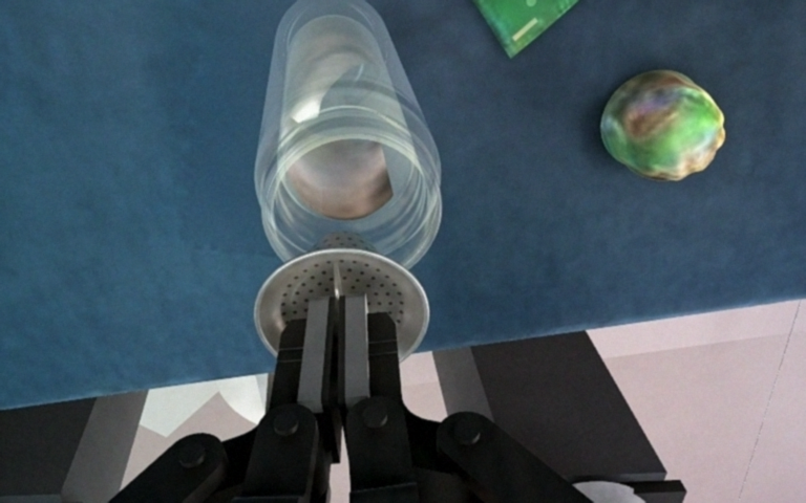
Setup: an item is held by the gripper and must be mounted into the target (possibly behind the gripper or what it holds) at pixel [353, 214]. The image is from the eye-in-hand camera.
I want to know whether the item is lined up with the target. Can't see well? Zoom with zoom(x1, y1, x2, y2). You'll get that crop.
zoom(170, 60, 520, 410)
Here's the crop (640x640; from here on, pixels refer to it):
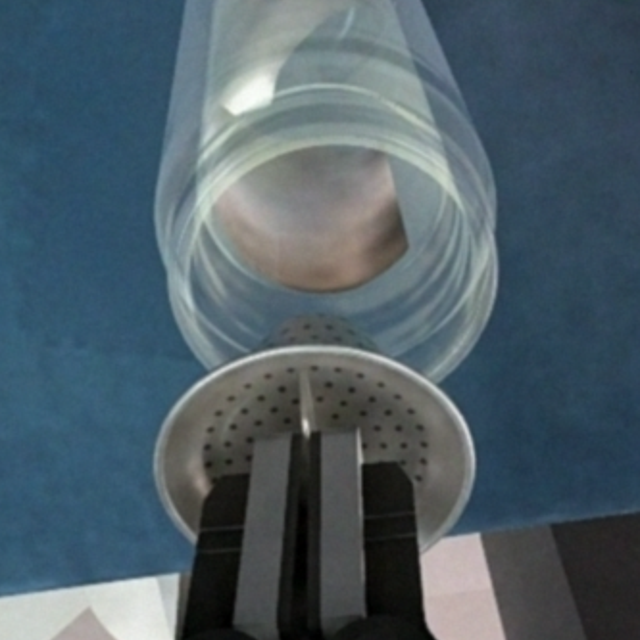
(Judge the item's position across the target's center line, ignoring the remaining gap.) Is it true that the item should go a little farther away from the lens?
No
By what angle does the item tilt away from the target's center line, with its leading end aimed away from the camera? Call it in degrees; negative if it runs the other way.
-5
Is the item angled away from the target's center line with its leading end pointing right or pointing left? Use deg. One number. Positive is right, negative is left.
4
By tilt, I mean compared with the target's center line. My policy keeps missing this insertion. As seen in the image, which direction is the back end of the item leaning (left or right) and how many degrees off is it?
Left, 4 degrees
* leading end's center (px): [318, 363]
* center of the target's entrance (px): [336, 283]
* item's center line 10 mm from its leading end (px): [317, 401]
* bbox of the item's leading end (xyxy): [253, 310, 383, 414]
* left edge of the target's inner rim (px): [188, 298]
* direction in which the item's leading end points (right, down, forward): [-0.06, -0.59, 0.81]
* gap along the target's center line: 12 mm
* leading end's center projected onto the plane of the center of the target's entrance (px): [315, 328]
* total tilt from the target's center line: 7°
